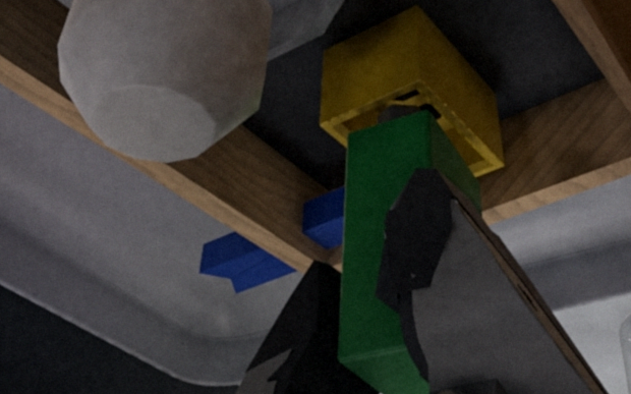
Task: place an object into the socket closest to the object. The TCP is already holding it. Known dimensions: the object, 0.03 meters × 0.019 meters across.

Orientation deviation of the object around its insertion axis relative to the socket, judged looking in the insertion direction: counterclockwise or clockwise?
clockwise
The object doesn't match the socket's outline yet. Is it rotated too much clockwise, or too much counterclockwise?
It's rotated too much clockwise.
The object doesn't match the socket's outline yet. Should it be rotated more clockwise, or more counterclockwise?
It should be rotated more counterclockwise.
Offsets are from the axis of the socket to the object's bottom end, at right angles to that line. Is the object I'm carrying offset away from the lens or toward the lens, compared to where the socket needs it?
It's offset toward the lens.
